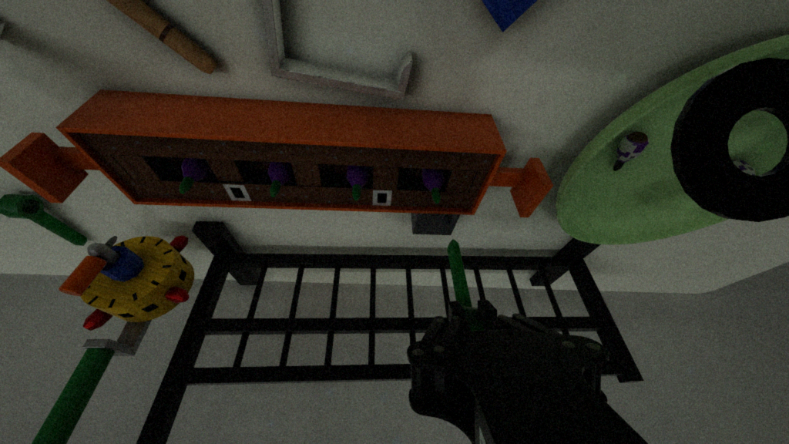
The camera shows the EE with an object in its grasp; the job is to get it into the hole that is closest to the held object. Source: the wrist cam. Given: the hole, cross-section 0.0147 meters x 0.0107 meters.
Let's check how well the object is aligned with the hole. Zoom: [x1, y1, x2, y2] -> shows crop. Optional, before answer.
[400, 190, 500, 290]
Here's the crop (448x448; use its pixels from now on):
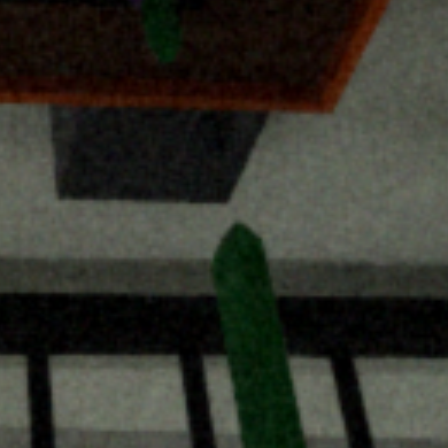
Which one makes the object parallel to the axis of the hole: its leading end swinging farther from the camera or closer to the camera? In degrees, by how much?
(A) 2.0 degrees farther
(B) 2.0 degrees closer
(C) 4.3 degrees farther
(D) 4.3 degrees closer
D
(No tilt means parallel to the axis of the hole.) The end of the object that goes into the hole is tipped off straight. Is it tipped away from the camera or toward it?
away
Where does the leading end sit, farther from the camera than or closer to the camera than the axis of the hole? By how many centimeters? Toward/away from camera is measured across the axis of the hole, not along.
Farther, 0.2 cm
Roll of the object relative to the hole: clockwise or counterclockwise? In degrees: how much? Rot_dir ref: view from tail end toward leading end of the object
Hard to tell from this view: somewhere between 19.0 degrees clockwise and 8.0 degrees counterclockwise. A closer look or another angle would help.
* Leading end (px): [232, 230]
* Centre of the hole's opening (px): [217, 129]
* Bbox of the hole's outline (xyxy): [183, 105, 253, 151]
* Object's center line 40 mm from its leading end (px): [268, 419]
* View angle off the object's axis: 54.1 degrees
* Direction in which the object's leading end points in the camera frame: [-0.02, -0.75, 0.66]
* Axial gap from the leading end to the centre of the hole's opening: 2.3 cm
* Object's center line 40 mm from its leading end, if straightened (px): [268, 426]
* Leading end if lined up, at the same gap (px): [235, 224]
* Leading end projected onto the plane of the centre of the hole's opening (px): [215, 135]
